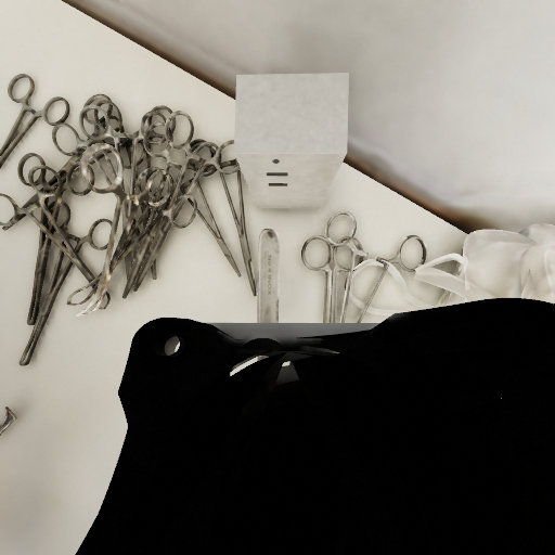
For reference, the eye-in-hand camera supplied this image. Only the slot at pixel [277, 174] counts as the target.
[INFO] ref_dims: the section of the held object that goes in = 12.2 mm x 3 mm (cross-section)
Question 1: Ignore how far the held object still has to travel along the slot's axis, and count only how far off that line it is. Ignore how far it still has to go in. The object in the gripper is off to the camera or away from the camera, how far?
To the camera, 2.6 mm.
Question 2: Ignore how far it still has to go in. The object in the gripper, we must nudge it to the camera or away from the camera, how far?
Away from the camera, 2.6 mm.
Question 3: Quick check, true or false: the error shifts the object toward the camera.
True
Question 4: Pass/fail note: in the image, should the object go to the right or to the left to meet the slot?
To the right
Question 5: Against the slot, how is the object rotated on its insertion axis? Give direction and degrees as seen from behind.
Clockwise 18°
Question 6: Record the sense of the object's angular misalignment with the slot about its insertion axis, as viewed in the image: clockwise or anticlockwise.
clockwise
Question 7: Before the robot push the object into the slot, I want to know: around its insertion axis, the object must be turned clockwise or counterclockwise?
Counterclockwise
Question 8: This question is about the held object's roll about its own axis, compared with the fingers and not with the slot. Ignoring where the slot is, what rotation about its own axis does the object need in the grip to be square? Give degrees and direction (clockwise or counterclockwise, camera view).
12° counterclockwise
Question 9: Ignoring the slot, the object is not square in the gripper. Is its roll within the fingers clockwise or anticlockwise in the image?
Clockwise
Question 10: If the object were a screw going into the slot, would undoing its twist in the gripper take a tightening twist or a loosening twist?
It would take a loosening twist of 12 degrees.
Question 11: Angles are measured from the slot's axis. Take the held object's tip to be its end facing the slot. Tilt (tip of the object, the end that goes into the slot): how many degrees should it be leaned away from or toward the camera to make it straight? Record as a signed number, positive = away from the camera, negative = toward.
-4°
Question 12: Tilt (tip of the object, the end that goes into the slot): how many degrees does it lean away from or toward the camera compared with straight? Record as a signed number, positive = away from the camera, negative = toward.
4°
